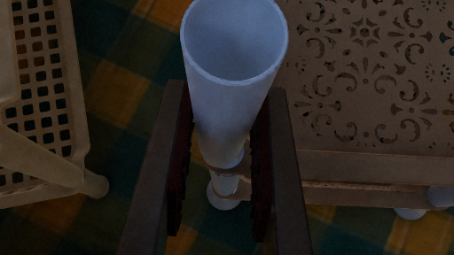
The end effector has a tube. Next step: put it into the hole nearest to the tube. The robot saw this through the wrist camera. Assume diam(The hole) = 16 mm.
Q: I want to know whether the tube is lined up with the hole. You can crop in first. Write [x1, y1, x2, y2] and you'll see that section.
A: [170, 90, 280, 200]
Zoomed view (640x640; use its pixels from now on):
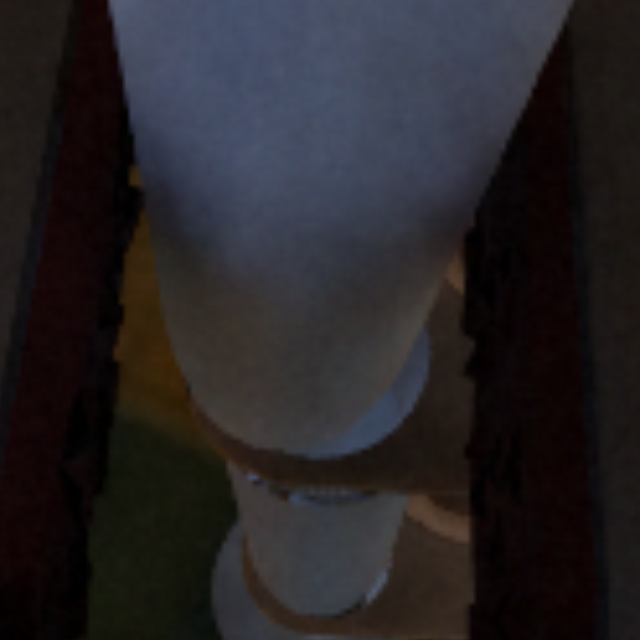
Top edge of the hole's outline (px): [320, 239]
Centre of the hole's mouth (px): [320, 347]
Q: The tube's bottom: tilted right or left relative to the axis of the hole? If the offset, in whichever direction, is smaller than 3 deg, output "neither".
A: neither
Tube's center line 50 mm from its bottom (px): [305, 202]
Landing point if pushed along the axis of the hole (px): [285, 354]
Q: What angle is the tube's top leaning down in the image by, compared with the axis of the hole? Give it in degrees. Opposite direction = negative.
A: 1
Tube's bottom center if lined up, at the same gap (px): [320, 342]
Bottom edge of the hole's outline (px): [320, 458]
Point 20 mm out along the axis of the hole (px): [325, 292]
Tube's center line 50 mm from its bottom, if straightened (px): [289, 180]
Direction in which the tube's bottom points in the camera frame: [-0.04, 0.21, 0.98]
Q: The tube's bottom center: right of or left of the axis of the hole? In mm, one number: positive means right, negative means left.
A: -3
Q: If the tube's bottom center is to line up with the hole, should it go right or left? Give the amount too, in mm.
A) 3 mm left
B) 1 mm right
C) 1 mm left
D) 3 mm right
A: D
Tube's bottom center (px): [285, 349]
